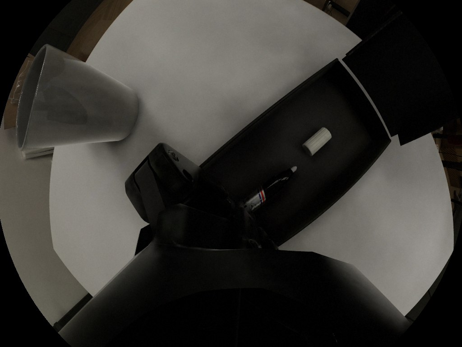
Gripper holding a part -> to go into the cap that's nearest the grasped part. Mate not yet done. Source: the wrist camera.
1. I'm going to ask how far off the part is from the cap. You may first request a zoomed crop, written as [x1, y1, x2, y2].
[250, 110, 350, 210]
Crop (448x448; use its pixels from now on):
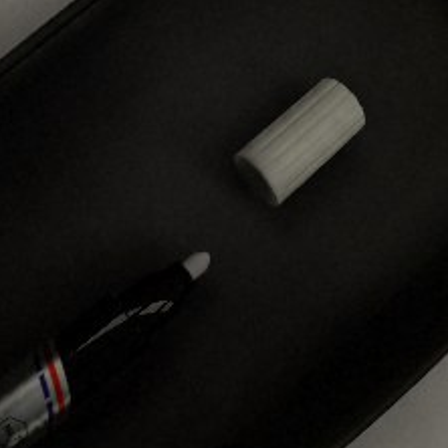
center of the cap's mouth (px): (254, 181)
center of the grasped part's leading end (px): (209, 253)
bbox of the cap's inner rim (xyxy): [235, 159, 273, 203]
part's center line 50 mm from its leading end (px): (21, 407)
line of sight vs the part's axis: 81°
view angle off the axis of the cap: 74°
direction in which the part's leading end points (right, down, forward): [0.75, -0.63, -0.18]
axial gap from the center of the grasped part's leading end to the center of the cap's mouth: 17 mm
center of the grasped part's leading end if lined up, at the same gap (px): (194, 233)
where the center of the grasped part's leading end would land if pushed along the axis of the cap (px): (268, 202)
